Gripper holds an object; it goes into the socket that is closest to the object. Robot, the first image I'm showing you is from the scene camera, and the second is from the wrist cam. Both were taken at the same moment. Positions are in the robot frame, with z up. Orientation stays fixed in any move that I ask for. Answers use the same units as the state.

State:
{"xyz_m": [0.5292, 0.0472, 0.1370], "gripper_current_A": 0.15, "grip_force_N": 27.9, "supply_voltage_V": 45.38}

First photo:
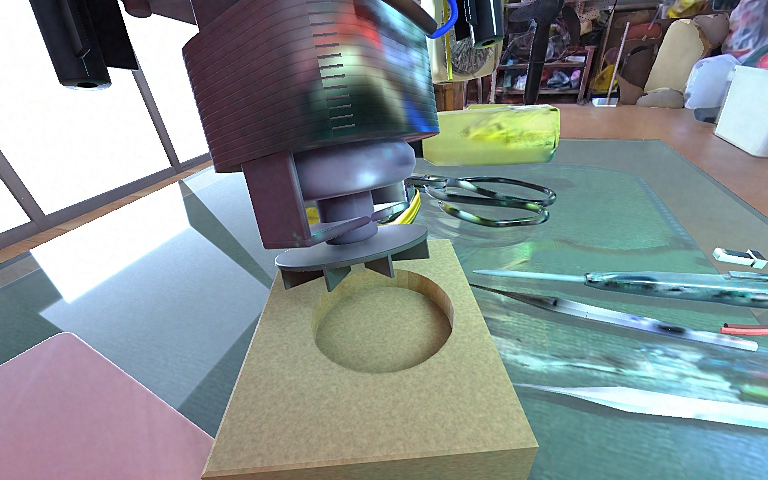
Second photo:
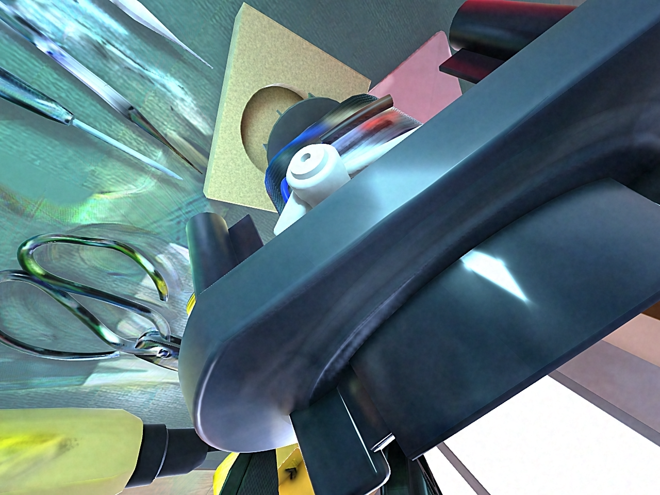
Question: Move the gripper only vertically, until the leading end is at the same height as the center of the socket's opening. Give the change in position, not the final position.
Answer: [0.0000, 0.0000, -0.0258]
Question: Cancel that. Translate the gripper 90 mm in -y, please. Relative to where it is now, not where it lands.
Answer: [0.0000, -0.0900, 0.0000]
